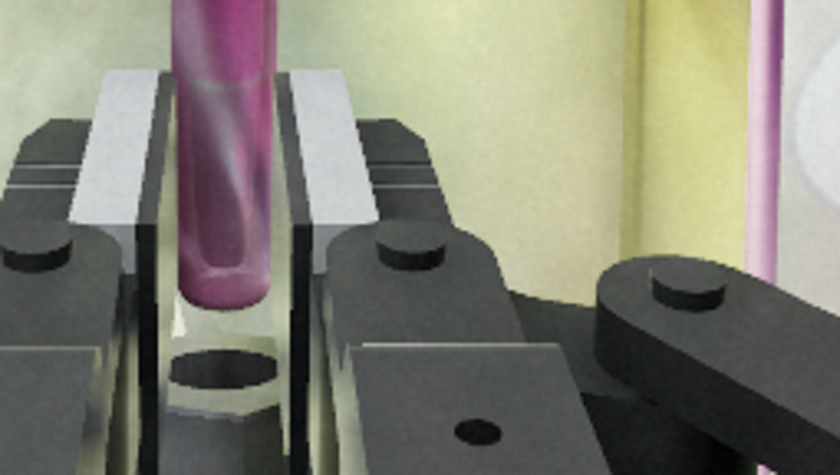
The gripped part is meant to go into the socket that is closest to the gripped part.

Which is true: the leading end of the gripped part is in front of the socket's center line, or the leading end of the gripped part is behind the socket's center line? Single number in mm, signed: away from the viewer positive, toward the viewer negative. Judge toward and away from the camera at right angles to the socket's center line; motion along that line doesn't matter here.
1.9

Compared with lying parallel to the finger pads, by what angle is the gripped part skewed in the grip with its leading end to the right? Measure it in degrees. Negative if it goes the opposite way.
0

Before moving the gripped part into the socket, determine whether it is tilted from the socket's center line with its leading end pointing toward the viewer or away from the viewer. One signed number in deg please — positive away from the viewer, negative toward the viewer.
14

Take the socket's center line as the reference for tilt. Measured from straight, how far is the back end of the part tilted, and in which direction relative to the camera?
14°, toward the camera
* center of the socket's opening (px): (221, 368)
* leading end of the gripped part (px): (223, 294)
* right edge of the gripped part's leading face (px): (271, 294)
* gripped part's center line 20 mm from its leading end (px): (224, 109)
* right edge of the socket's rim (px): (282, 368)
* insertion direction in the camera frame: [0.00, 1.00, 0.08]
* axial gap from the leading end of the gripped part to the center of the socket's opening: 6.9 mm
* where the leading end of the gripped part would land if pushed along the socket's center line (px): (223, 362)
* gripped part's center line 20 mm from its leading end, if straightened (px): (223, 94)
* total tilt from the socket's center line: 14°
